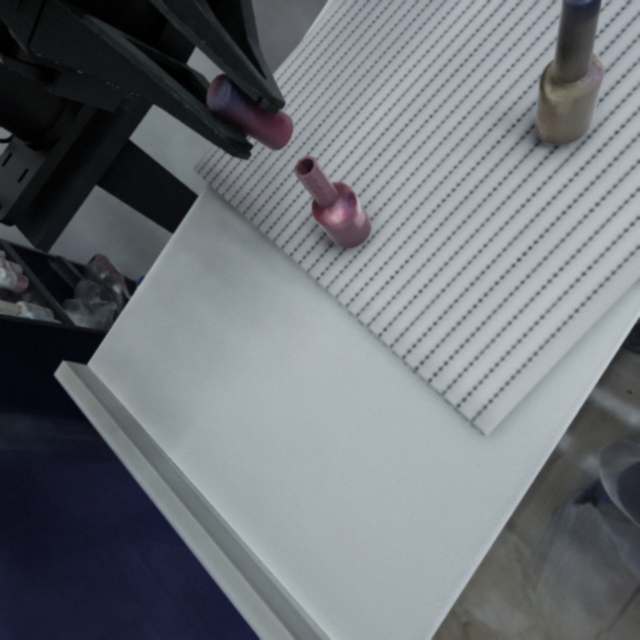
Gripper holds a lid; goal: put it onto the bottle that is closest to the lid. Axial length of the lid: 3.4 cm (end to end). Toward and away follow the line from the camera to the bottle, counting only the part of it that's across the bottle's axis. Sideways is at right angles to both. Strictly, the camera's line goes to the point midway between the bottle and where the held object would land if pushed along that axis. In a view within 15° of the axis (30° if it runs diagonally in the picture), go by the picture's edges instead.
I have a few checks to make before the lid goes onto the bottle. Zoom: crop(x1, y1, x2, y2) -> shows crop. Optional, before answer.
crop(160, 0, 380, 220)
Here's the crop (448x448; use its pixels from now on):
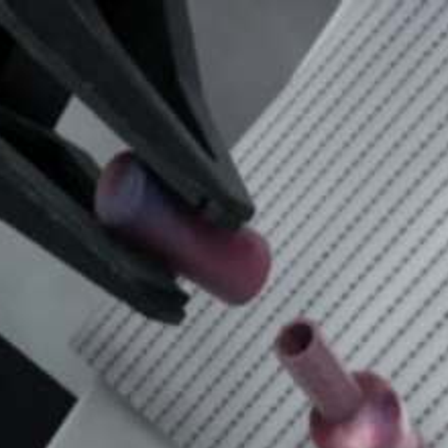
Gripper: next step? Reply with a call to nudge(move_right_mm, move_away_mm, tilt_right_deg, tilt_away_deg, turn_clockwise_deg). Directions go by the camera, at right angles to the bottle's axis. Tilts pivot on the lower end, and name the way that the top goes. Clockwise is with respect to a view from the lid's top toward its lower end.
nudge(0.3, 2.6, 17, 0, 0)
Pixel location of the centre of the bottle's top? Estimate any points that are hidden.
[296, 339]
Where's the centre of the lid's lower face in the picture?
[245, 271]
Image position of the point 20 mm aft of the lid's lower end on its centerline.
[173, 224]
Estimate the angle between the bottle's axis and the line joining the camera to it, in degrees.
44
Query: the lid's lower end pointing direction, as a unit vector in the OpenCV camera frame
[0.62, 0.09, 0.78]
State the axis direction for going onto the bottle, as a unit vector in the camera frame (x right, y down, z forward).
[0.39, 0.27, 0.88]
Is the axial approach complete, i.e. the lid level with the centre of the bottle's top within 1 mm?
No
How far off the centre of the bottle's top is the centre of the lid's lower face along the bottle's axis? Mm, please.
27.2 mm
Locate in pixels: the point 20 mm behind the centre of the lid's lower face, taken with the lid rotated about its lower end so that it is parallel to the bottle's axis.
[195, 200]
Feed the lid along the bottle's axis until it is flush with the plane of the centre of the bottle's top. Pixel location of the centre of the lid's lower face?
[300, 347]
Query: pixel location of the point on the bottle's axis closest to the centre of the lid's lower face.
[241, 263]
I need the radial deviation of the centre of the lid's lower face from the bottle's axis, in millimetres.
2.6
